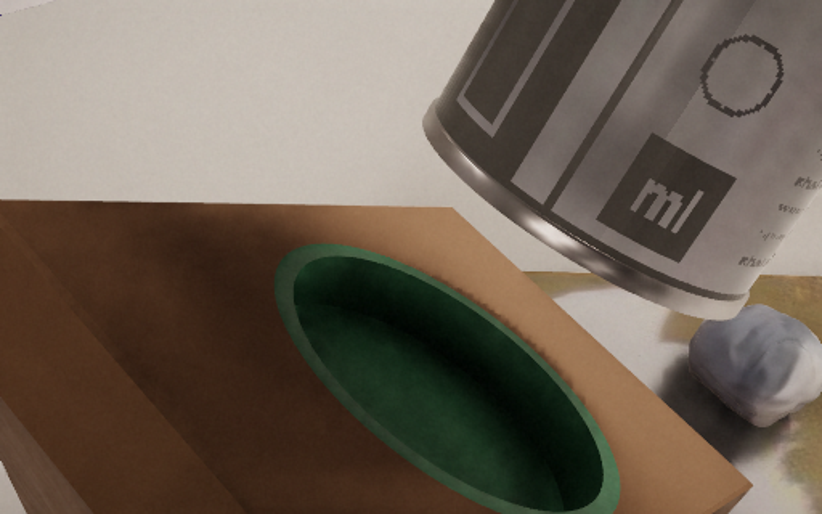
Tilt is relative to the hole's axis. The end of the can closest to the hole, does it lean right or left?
It leans right.
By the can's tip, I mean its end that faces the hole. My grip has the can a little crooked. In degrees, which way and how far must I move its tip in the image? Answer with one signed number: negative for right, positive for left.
4°
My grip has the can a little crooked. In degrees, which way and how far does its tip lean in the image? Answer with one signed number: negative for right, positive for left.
-4°
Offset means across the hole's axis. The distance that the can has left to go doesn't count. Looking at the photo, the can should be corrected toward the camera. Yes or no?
Yes
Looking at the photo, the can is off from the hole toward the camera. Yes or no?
No
